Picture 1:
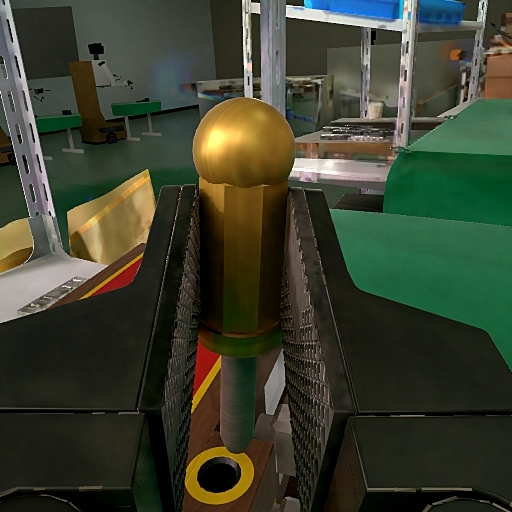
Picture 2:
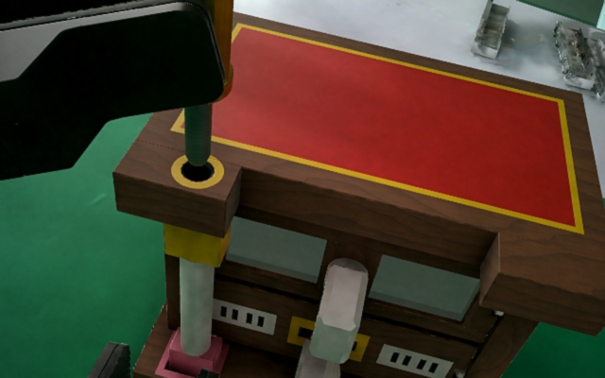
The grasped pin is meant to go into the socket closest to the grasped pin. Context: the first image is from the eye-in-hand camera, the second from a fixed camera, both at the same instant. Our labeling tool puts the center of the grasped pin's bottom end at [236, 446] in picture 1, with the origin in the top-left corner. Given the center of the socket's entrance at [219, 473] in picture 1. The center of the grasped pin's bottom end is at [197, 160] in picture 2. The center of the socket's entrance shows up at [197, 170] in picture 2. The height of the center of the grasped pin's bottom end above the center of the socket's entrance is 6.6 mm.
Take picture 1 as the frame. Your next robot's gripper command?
Tilt the grasped pin's upper end 5° to the left, pivoting on its bottom. Move the grasped pin 3.7 mm to the left and 0.5 mm further from the camera. Then push it straight in.
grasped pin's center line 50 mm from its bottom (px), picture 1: [243, 173]
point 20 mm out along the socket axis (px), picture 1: [208, 387]
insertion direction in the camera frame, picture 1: [0.06, 0.92, 0.39]
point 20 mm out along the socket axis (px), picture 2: [198, 106]
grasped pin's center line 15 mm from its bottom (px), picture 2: [198, 114]
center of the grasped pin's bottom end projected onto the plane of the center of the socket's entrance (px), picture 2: [197, 180]
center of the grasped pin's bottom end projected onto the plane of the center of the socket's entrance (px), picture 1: [239, 472]
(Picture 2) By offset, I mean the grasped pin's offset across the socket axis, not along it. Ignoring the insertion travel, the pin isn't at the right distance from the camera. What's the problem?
It's too close to the camera.
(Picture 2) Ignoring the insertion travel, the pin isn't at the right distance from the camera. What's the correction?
Move it farther from the camera.
